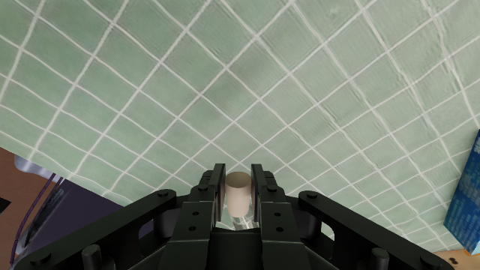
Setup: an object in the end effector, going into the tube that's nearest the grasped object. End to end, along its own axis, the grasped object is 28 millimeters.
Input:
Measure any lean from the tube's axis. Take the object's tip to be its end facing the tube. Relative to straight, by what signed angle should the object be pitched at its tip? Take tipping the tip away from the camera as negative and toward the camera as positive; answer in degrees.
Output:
-7°
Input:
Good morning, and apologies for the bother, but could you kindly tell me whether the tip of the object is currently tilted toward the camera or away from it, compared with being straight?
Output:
Toward
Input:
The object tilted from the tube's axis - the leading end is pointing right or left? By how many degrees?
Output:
16 degrees left
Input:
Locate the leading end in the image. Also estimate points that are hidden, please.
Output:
(238, 210)
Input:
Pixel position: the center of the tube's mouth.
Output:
(242, 212)
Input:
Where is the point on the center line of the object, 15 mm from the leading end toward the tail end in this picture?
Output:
(238, 193)
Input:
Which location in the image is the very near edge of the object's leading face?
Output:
(241, 217)
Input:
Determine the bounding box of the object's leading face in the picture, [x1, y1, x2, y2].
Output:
[227, 202, 248, 218]
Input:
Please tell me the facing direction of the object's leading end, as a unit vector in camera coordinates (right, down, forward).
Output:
[-0.01, 0.90, 0.43]
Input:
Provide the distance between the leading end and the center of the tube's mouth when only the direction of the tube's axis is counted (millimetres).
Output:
4.1
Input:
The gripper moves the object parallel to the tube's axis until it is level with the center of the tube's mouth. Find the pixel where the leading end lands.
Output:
(239, 213)
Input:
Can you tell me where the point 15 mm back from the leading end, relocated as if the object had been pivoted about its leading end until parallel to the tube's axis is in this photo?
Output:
(233, 197)
